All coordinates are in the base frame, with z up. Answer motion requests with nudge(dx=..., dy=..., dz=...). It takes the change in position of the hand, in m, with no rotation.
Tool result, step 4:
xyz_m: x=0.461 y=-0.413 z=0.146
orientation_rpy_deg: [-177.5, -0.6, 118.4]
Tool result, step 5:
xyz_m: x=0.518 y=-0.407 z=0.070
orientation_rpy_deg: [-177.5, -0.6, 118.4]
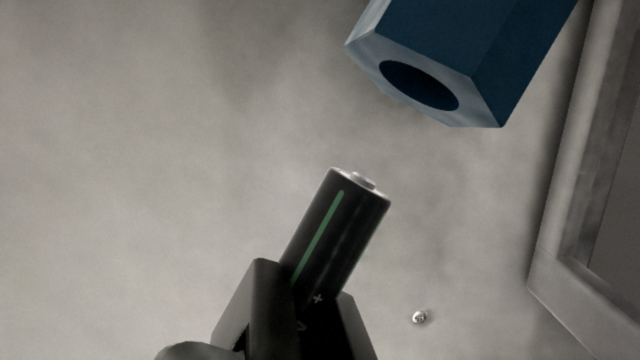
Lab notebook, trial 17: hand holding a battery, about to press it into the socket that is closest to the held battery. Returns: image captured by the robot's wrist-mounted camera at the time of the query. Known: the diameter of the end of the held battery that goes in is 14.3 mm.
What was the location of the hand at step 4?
x=0.461 y=-0.413 z=0.146
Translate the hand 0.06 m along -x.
nudge(dx=-0.060, dy=0.000, dz=0.000)
